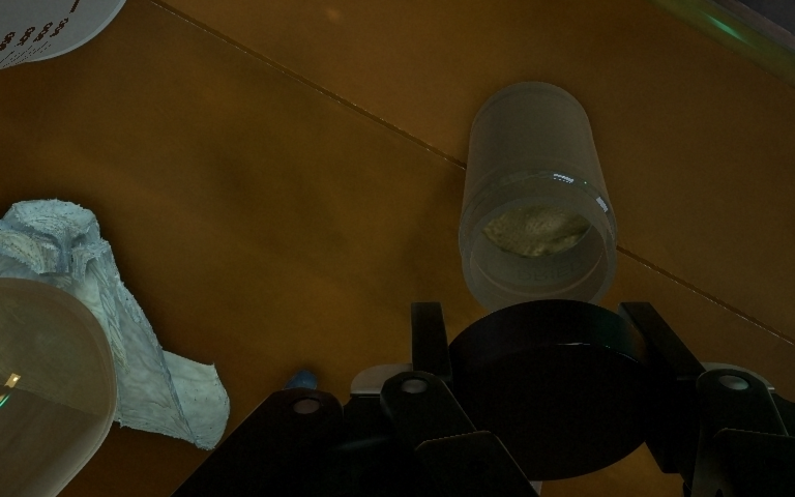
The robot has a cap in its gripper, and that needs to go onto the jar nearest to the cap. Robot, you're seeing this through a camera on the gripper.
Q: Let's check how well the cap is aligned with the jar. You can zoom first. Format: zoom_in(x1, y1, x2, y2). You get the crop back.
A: zoom_in(350, 50, 760, 460)
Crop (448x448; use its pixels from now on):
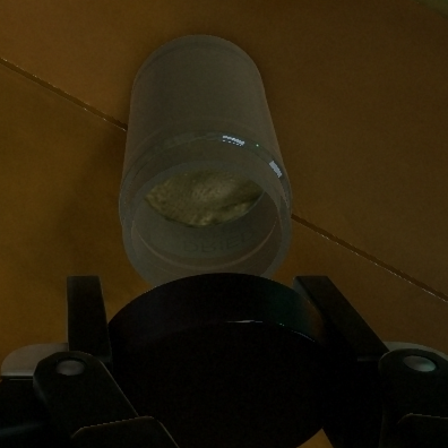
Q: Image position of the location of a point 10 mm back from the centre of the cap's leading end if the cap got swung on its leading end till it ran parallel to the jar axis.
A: [211, 389]
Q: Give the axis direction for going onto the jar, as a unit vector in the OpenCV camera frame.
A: [0.13, -0.50, 0.85]
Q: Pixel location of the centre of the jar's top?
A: [205, 234]
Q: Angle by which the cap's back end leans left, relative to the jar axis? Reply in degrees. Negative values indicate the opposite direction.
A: -6
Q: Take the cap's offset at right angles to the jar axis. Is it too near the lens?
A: No
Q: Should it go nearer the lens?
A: Yes
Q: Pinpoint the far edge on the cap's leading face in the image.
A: [212, 422]
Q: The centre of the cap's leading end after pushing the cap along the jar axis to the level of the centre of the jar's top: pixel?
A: [202, 252]
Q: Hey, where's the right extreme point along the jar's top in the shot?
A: [292, 229]
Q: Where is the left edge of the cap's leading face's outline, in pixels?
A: [96, 366]
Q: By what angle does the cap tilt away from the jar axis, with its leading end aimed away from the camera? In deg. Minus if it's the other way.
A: -10
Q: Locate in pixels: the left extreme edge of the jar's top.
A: [122, 239]
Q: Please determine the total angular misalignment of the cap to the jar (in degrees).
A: 11 degrees
